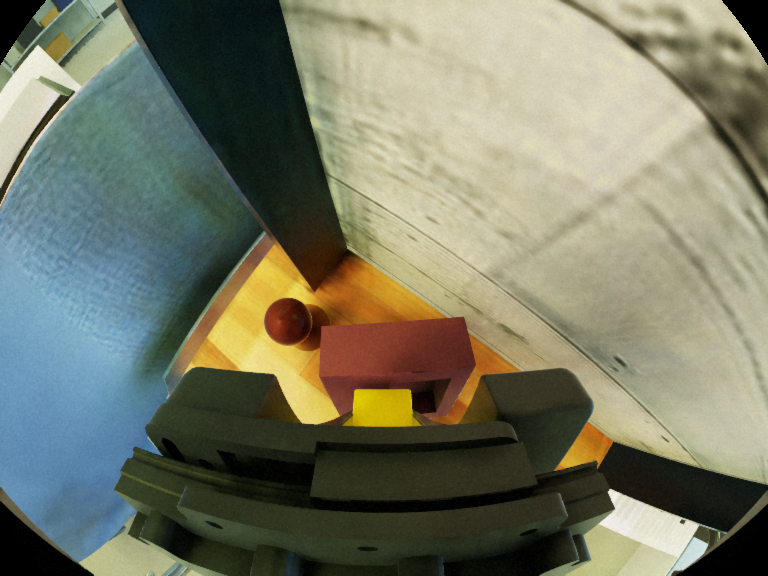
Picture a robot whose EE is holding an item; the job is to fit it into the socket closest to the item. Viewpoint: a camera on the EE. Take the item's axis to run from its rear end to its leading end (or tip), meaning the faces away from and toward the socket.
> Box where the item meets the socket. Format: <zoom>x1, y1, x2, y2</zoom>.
<zoom>310, 310, 530, 530</zoom>
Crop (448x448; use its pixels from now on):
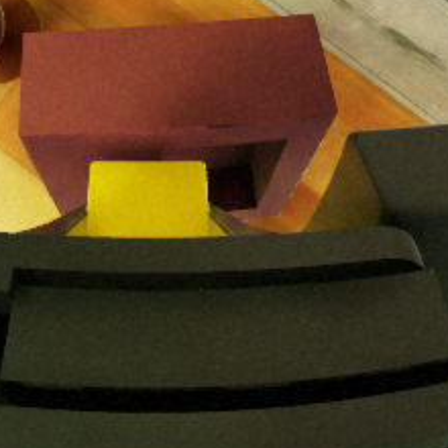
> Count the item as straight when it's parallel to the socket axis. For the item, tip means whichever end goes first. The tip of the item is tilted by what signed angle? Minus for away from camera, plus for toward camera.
-15°
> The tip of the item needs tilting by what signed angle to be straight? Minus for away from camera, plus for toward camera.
+15°
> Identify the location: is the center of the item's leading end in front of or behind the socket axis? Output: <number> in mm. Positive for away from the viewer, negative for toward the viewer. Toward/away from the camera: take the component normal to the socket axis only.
-5.6
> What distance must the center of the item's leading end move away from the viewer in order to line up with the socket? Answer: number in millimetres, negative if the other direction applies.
5.6
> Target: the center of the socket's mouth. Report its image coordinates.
[216, 184]
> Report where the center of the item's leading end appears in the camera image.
[148, 219]
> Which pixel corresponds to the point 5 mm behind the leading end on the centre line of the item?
[148, 234]
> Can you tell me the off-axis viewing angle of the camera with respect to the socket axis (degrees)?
72°
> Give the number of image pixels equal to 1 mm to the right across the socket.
3.3
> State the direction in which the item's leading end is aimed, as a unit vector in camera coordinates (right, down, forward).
[0.00, -0.58, 0.81]
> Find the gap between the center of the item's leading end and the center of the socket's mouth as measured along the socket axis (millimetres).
10.6 mm
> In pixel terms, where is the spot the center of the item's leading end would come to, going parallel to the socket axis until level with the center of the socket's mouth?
[146, 185]
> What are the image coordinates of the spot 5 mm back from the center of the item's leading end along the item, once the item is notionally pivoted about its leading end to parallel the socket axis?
[149, 235]
